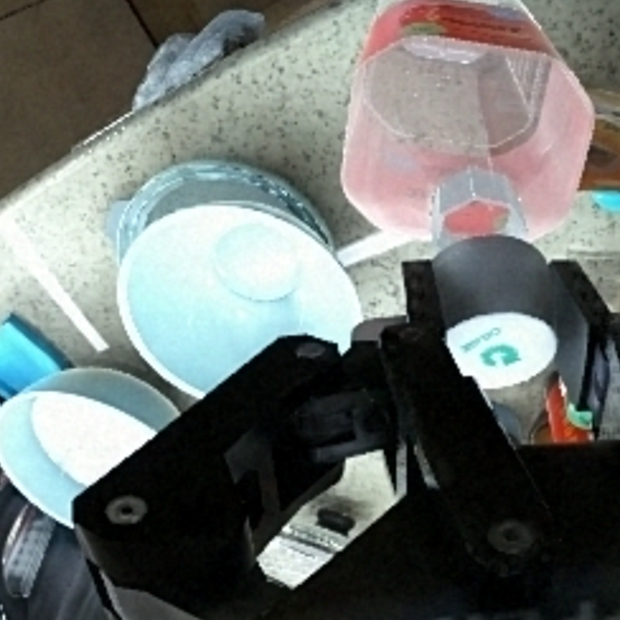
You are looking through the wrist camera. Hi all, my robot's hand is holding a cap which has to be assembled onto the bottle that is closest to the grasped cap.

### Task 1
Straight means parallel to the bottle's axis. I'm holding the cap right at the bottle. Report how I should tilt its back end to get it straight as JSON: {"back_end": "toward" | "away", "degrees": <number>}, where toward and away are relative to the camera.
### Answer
{"back_end": "toward", "degrees": 13}

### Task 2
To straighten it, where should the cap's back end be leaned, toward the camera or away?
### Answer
It should be leaned toward the camera.

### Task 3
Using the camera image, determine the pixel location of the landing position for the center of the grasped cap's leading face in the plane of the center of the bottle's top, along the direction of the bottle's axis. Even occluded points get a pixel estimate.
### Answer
[480, 239]

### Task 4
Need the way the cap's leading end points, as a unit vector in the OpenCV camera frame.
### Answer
[-0.01, -0.65, 0.76]

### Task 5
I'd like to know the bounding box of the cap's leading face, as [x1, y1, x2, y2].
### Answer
[421, 233, 549, 322]

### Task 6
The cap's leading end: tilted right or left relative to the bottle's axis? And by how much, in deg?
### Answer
0°

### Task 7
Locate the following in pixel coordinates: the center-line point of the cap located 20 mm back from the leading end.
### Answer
[494, 342]

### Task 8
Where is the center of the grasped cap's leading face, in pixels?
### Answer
[485, 281]

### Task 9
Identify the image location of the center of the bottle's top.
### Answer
[479, 239]

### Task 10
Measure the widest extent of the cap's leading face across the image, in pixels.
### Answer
128 px

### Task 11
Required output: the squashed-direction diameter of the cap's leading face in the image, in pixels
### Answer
87 px

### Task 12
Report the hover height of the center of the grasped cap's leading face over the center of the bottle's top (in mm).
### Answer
20.8 mm
